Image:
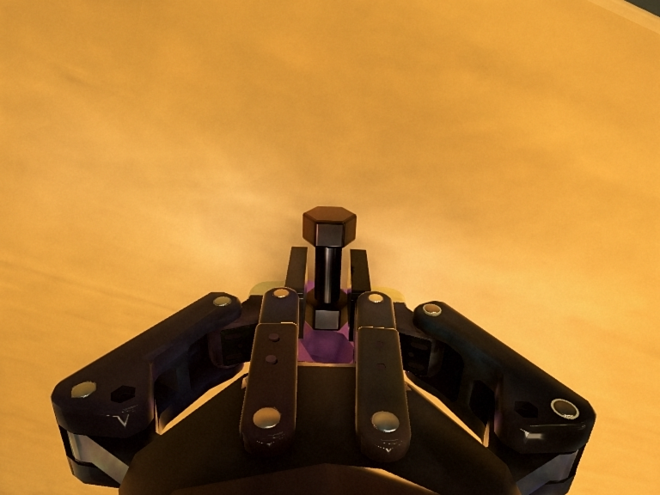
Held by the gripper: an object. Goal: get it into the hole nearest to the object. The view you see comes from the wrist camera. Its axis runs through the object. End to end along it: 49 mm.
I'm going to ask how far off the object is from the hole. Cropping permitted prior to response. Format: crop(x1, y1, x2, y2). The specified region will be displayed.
crop(210, 170, 490, 450)
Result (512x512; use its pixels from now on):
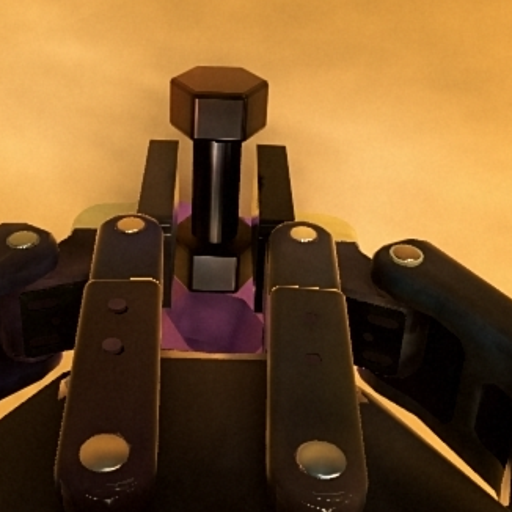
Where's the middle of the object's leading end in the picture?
(213, 274)
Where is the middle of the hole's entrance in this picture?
(218, 322)
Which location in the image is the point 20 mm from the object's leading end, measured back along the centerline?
(215, 199)
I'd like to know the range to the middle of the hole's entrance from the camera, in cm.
21.5 cm
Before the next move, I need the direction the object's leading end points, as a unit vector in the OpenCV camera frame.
[-0.03, 0.92, 0.40]
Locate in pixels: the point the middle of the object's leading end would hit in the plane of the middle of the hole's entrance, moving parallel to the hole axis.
(197, 320)
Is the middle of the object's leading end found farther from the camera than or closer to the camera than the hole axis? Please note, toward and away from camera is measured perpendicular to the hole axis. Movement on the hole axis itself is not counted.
Closer
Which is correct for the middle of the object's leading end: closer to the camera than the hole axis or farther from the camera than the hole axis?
Closer
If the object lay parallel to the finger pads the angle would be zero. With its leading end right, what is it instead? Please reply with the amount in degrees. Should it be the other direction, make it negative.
1
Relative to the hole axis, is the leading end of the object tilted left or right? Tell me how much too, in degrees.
15 deg right
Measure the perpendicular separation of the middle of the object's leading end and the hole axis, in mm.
5
